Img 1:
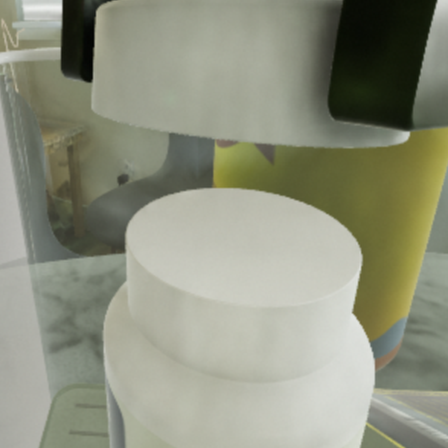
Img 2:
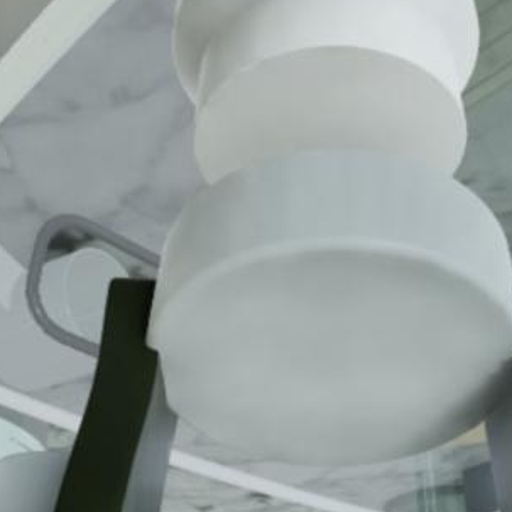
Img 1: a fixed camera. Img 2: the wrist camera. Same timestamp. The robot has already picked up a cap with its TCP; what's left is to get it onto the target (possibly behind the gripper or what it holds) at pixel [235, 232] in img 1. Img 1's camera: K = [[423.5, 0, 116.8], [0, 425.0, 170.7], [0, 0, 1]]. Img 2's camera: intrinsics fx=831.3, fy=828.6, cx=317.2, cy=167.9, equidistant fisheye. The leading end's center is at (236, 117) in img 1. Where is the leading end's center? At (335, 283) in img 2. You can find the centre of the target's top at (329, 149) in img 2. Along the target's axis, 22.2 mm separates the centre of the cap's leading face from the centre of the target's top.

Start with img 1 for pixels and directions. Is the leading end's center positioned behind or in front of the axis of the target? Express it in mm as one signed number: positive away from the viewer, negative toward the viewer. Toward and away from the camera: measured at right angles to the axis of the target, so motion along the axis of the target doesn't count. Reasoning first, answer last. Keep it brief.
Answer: Img 1: leading end at (236, 117), target at (235, 232)
Img 2: leading end at (335, 283), target at (329, 149)
Let g be the gap along the axis, d the offset away from img 1's camera, and s the offset to the right in img 1
s ≈ -1.2 mm
In img 1 it looks 18.4 mm out along the axis: 0.87 g + 0.49 d = 18.4
In img 2 it looks 18.0 mm out along the axis: 0.74 g - 0.56 d - 0.36 s = 18.0
Solving: g = 22.3 mm, d = -2.0 mm
Final answer: -2.0
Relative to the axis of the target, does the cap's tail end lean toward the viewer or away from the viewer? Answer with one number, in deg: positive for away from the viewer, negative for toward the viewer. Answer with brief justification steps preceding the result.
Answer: Leading end at (236, 117)
10 mm back along its center line: (244, 54)
If it were straight, that would be at (239, 54)
The difference has a component of 1.1 px away from the viewer
At about 0.8 px/mm, that's 1.1 / 0.8 = 1.4 mm
Its tail end leans asin(1.4 / 10) = 8° that way, so its leading end points toward the viewer
Final answer: 8
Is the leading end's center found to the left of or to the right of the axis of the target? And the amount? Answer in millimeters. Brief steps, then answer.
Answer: Leading end at (236, 117), target at (235, 232)
Gap along the axis ≈ 22.2 mm
Pushed straight on, it lands at (228, 237)
Its miss has a component of 6.7 px to the left
Scale that way ≈ 5.65 px/mm
Offset = 6.7 / 5.65 = 1.2 mm
Final answer: Left, 1.2 mm
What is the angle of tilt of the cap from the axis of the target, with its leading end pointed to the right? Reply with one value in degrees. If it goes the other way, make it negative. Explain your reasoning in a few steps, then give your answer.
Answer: Leading end at (236, 117)
10 mm back along its center line: (244, 54)
If it were straight, that would be at (239, 54)
The difference has a component of 4.7 px to the right
At about 6.7 px/mm, that's 4.7 / 6.7 = 0.7 mm
Its tail end leans asin(0.7 / 10) = 4° that way, so its leading end points to the left
Final answer: -4
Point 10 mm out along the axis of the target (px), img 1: (239, 182)
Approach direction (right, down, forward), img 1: [0.04, 0.93, 0.37]
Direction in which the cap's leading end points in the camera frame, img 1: [-0.06, 0.96, 0.26]
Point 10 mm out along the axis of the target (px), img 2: (331, 202)
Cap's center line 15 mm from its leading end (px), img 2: (336, 373)
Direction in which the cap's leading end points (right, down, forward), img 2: [0.01, -0.64, 0.77]
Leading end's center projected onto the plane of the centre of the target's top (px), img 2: (330, 159)
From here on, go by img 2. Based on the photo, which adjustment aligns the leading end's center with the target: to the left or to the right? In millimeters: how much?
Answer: Left, 0.1 mm
